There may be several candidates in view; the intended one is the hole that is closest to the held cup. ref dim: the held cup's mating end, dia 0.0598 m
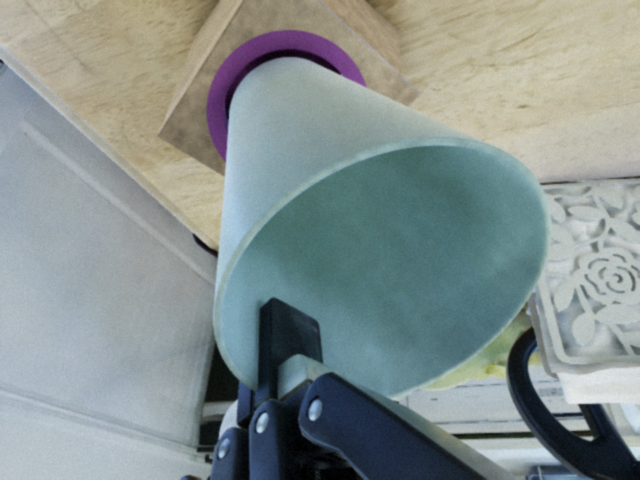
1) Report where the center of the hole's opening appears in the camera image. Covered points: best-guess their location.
(290, 118)

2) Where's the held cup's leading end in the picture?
(287, 117)

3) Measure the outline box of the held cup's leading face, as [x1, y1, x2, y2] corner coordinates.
[229, 56, 342, 169]

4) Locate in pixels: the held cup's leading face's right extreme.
(342, 101)

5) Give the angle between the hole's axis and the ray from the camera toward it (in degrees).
20

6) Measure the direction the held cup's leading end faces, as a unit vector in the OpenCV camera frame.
[-0.27, -0.58, 0.77]

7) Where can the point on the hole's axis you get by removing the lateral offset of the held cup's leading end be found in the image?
(291, 122)

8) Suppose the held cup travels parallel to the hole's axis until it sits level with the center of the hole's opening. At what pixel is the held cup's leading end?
(286, 113)

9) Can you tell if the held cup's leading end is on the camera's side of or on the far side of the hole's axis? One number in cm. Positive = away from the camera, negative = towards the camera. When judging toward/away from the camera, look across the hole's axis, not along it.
-0.31

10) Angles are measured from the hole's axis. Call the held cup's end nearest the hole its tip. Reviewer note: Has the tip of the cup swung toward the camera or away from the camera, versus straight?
The tip has swung 3° toward the camera.

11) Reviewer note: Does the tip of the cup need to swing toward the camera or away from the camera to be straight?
The tip needs to swing 3° away from the camera.

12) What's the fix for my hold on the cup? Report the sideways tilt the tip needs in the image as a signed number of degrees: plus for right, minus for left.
7°

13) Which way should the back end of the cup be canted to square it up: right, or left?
It should be canted left.
